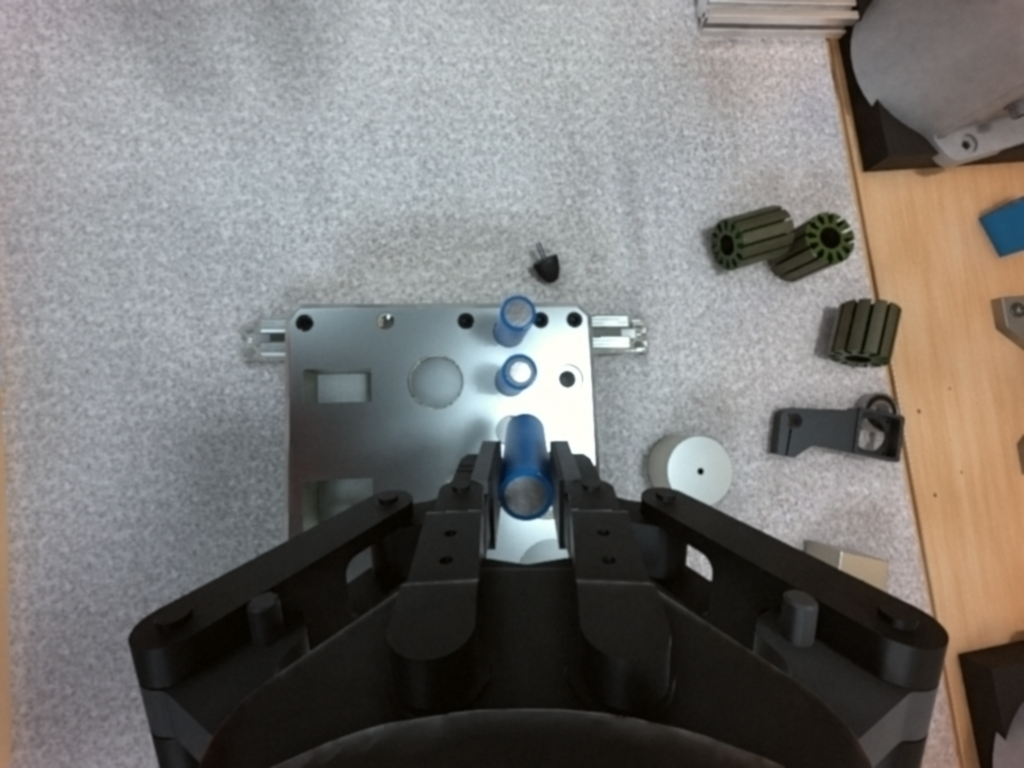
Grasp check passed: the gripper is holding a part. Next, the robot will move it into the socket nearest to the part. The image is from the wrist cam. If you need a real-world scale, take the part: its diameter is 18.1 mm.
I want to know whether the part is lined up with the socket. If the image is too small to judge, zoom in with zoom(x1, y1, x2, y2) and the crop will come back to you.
zoom(480, 350, 650, 520)
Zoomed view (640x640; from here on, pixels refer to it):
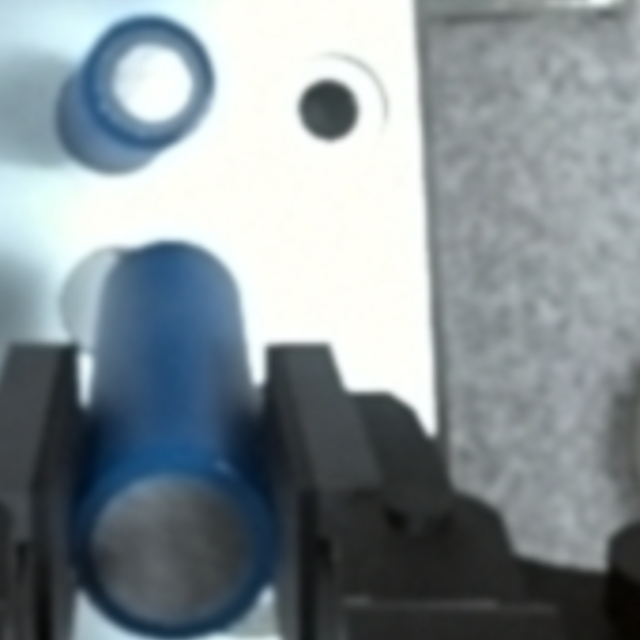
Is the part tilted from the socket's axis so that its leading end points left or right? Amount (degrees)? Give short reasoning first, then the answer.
Leading end at [171, 305]
50 mm back along its center line: [172, 482]
If it were straight, that would be at [245, 313]
The difference has a component of 68.6 px left
At about 10.66 px/mm, that's 68.6 / 10.66 = 6.4 mm
Its tail end leans asin(6.4 / 50) = 7° that way, so its leading end points right
Final answer: 7° right
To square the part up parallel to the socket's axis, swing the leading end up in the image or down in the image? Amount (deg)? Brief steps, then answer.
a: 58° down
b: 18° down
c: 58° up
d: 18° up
Leading end at [171, 305]
50 mm back along its center line: [172, 482]
If it were straight, that would be at [245, 313]
The difference has a component of 170.1 px down in the image
At about 10.89 px/mm, that's 170.1 / 10.89 = 15.6 mm
Its tail end leans asin(15.6 / 50) = 18° that way, so its leading end points up in the image
Final answer: b
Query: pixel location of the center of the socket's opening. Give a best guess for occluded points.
[122, 304]
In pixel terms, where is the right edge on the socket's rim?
[181, 304]
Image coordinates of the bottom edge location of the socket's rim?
[122, 364]
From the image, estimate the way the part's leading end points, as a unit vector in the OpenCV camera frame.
[0.03, -0.22, 0.97]
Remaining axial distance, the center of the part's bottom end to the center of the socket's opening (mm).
Unclear from nearly end-on: probably 41 to 68 mm. A look from the side would help.
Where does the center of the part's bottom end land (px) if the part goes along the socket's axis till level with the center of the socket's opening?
[121, 299]
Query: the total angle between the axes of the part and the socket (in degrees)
20
